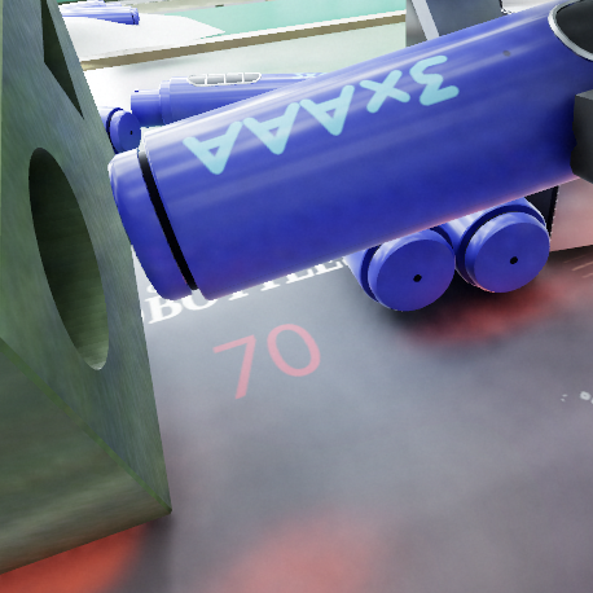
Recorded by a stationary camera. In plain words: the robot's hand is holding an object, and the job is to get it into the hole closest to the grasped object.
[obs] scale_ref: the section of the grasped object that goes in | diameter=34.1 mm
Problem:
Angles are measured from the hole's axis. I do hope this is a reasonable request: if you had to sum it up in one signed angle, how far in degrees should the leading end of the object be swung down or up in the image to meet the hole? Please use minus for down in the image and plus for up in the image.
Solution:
+7°
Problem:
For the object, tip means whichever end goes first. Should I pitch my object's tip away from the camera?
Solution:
No.
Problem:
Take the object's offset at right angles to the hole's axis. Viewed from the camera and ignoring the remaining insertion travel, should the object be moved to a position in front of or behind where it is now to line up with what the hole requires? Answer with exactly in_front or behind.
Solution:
in_front
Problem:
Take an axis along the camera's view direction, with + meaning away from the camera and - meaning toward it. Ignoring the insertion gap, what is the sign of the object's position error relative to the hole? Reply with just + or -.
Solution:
+
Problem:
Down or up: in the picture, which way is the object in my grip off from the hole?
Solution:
up
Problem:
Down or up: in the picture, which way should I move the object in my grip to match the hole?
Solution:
down
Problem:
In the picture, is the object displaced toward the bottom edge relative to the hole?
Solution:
No
